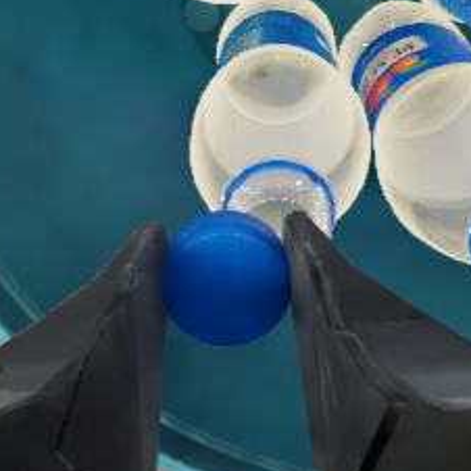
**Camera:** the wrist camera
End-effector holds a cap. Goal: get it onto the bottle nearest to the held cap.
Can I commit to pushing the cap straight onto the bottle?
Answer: No. Tilt the cap's back end 3.7 degrees to the left and 14.1 degrees away from the viewer, pivoting on its leading end. Move the cap 12.4 mm to the right and 4.2 mm toward the viewer. Then guide it straight on.
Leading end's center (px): (226, 270)
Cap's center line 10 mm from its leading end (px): (226, 285)
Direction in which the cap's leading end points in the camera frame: [0.02, -0.22, 0.98]
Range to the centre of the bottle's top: 15.4 cm
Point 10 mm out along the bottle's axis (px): (278, 260)
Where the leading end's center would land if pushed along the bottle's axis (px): (228, 249)
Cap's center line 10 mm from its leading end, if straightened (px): (223, 294)
